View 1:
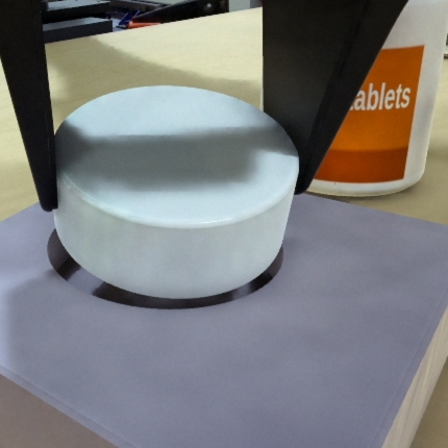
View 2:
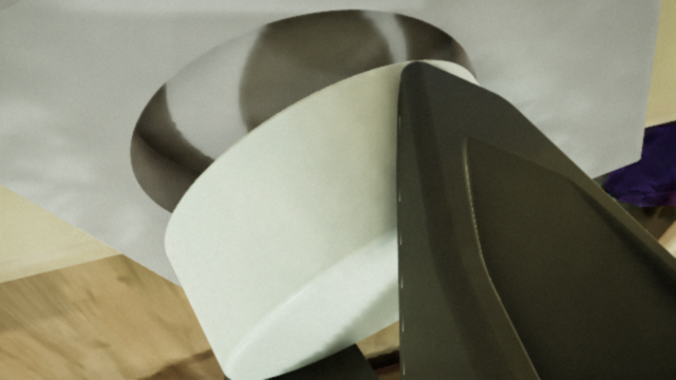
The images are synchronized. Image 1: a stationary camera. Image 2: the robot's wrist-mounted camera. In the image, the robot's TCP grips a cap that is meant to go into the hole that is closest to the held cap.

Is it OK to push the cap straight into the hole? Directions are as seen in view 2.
Not yet. Tilt the cap's tail end 13° to the left and 9° toward the viewer, pivoting on its leading end. Then guide it straight in.
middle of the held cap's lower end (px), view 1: [165, 213]
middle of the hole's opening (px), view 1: [160, 241]
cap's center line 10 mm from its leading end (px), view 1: [168, 173]
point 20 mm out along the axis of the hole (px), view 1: [160, 149]
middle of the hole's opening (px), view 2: [310, 141]
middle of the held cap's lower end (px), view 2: [327, 178]
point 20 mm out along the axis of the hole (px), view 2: [349, 274]
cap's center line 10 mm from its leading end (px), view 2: [365, 242]
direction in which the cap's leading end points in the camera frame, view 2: [-0.48, -0.81, 0.35]
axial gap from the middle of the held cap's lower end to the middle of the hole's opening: 7 mm
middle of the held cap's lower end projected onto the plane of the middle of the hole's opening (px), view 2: [315, 138]
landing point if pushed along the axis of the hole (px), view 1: [165, 242]
